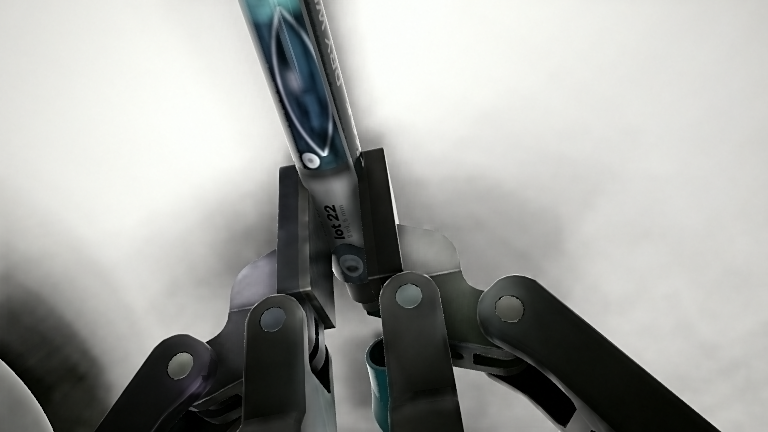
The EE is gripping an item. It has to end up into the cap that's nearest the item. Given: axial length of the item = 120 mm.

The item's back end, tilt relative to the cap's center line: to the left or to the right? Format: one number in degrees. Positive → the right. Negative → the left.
0.5
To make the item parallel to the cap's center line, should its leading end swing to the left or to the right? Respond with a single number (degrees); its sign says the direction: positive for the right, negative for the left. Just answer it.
0.5
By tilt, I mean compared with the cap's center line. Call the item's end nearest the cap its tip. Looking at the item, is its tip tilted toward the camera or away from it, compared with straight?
away
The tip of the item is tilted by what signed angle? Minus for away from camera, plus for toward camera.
-11.9°
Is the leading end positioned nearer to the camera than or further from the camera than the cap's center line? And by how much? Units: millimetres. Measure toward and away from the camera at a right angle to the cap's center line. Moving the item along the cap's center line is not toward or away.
2.3 mm further
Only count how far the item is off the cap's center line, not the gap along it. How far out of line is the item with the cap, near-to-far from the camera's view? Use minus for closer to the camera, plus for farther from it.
+2.3 mm
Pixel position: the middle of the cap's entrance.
x=389, y=351
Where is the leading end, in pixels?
x=379, y=314
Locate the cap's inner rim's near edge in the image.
x=393, y=365
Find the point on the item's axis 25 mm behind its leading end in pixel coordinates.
x=362, y=260
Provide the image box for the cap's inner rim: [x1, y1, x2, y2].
[369, 336, 409, 367]
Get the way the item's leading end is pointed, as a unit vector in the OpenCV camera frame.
[0.18, 0.75, 0.64]
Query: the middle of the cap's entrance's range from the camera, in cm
17.3 cm
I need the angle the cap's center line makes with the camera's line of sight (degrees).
47.4
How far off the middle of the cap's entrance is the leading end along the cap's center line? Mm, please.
13.9 mm
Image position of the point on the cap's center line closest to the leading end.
x=378, y=319
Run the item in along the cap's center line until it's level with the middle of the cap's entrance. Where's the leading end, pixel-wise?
x=389, y=346
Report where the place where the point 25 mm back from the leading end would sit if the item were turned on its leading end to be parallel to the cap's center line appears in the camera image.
x=358, y=250
